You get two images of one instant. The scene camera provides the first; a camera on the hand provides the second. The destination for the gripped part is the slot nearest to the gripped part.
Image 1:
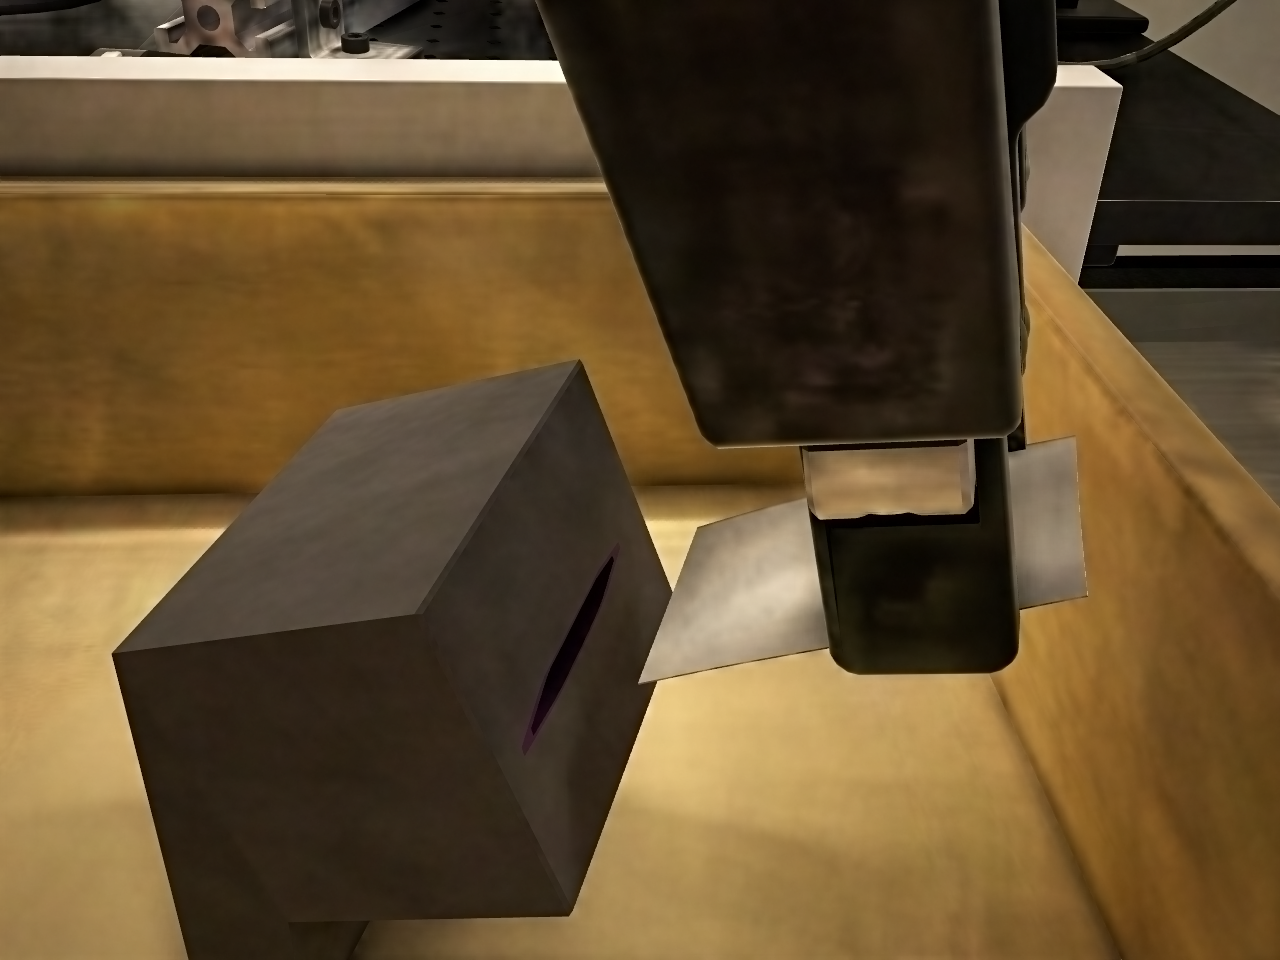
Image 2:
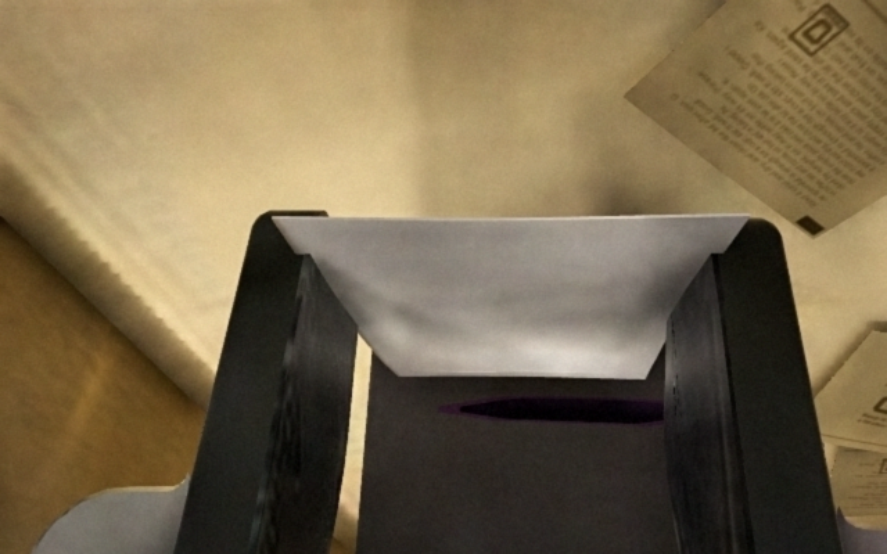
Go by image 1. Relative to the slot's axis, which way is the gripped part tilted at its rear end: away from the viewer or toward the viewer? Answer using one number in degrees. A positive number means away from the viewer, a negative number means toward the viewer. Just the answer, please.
-1
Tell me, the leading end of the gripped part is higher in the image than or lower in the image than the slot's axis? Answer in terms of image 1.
higher
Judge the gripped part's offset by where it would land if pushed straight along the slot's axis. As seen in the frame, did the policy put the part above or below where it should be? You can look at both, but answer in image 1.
Above
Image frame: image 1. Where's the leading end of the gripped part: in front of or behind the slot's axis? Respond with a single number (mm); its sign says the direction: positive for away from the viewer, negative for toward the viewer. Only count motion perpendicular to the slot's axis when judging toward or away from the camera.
+8.9
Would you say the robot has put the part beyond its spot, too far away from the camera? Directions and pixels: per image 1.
Yes
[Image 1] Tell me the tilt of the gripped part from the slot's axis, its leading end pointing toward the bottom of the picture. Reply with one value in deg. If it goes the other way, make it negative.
+6
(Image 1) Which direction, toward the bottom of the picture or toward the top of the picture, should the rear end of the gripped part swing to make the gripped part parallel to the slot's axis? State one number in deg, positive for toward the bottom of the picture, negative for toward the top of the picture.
+6
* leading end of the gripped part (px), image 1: (667, 600)
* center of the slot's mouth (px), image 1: (576, 637)
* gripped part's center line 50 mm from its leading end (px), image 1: (1013, 519)
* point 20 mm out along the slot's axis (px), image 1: (708, 622)
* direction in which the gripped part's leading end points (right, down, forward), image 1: [-0.89, 0.25, 0.39]
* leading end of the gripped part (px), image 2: (519, 376)
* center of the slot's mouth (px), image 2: (576, 409)
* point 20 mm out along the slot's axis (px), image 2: (587, 372)
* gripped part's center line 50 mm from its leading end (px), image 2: (498, 257)
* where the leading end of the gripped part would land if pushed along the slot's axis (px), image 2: (519, 396)
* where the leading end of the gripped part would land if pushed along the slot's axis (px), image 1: (600, 609)
